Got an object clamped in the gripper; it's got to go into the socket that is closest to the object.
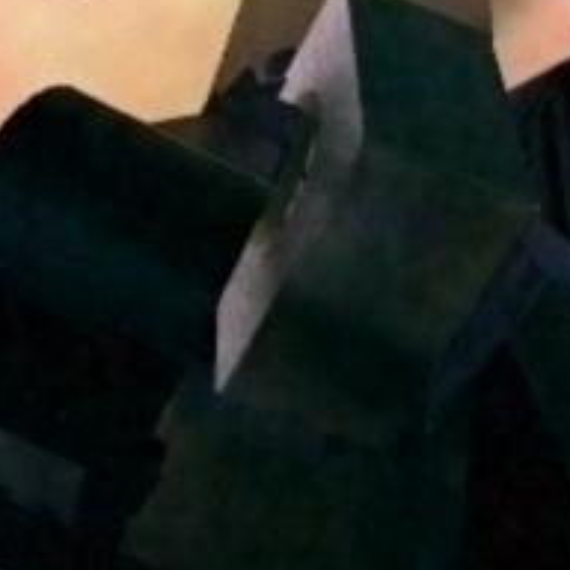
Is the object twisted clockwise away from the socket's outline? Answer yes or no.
No
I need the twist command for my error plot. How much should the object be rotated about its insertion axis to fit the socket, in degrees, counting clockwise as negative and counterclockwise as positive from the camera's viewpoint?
-9°
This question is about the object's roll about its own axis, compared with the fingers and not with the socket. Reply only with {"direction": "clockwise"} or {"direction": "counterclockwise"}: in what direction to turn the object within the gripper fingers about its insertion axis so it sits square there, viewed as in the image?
{"direction": "clockwise"}
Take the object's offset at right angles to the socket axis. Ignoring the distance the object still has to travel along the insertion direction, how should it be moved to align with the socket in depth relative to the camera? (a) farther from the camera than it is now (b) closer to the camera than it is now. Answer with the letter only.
a
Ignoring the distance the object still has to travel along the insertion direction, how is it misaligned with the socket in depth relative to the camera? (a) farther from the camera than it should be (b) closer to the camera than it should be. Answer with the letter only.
b
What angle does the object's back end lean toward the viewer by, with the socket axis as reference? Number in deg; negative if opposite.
1
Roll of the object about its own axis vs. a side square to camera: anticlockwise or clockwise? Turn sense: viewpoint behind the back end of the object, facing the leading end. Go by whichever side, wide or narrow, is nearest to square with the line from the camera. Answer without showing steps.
Anticlockwise
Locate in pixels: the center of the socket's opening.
(283, 337)
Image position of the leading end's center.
(295, 313)
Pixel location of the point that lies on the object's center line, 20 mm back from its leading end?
(368, 190)
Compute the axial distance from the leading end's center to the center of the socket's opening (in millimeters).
5.5 mm
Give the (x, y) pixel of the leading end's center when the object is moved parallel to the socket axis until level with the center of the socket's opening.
(282, 349)
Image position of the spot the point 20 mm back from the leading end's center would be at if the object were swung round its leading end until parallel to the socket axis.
(346, 178)
